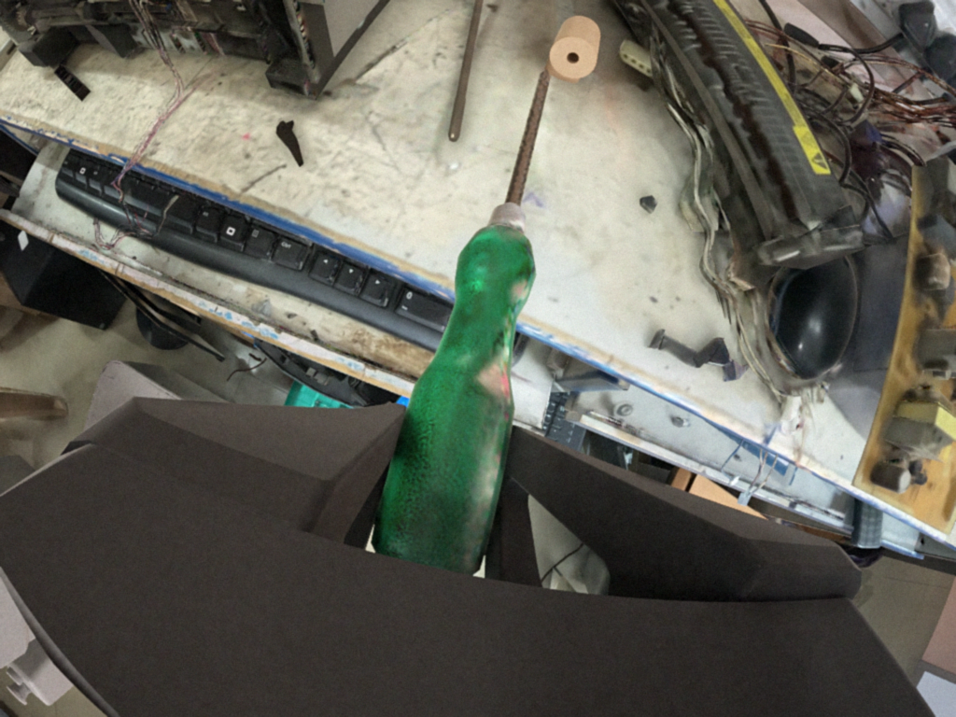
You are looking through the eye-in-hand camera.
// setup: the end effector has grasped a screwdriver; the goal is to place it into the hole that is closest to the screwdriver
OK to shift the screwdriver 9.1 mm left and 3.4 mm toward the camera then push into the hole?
Not yet. That move goes the wrong way. Swing the screwdriver's rear end 4° left and 5° toward the camera, pivoting on its leading end. Move the screwdriver 9.1 mm right and 3.4 mm toward the camera. Then slide it straight in.
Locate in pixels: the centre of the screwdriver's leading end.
[546, 70]
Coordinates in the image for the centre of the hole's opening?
[572, 58]
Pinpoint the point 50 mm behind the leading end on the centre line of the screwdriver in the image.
[530, 133]
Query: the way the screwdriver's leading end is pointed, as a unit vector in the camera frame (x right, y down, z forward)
[0.21, -0.89, 0.41]
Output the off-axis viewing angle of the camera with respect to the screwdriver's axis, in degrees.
28°
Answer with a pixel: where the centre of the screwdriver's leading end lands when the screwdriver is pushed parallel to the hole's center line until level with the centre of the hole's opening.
[552, 57]
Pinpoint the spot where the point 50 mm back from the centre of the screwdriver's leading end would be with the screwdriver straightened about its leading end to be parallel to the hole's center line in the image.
[525, 119]
